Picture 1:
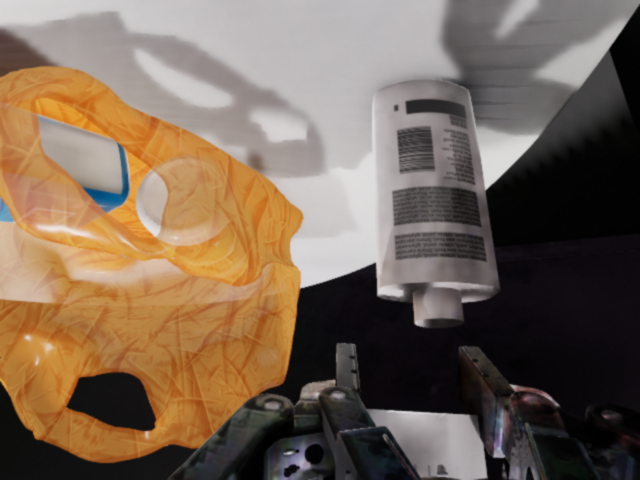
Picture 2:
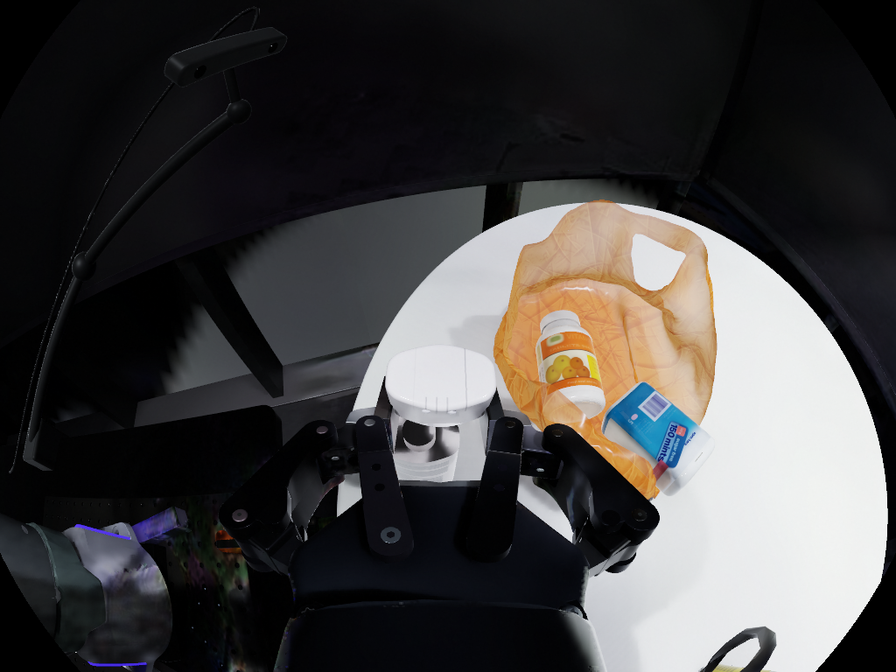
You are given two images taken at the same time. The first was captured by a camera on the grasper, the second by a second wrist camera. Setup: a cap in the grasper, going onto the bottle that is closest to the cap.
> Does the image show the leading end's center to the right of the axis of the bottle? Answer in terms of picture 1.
no
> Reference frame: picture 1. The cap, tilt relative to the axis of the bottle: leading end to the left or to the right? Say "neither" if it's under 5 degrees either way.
neither
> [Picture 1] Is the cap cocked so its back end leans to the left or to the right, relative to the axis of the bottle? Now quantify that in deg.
1 degree left
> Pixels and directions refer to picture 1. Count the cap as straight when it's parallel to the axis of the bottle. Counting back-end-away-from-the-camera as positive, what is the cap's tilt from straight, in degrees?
-2 degrees
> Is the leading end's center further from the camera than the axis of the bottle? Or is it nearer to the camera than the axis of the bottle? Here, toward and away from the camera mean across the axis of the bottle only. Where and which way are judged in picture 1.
further
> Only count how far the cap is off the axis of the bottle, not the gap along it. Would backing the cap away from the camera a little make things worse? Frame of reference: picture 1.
Yes
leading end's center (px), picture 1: (411, 412)
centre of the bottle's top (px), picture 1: (439, 323)
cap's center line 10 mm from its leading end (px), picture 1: (413, 443)
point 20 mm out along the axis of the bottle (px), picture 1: (444, 379)
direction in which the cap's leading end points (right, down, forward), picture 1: [0.05, -0.91, 0.42]
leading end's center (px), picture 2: (439, 395)
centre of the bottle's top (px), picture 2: (418, 430)
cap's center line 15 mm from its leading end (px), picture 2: (440, 381)
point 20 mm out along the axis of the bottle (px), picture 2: (416, 416)
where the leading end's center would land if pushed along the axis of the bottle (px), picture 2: (439, 420)
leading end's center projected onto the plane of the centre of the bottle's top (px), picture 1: (407, 325)
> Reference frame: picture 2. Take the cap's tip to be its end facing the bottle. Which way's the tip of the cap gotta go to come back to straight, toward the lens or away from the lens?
Toward
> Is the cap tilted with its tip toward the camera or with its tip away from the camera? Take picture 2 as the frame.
It's tilted 2° with its tip away from the camera.
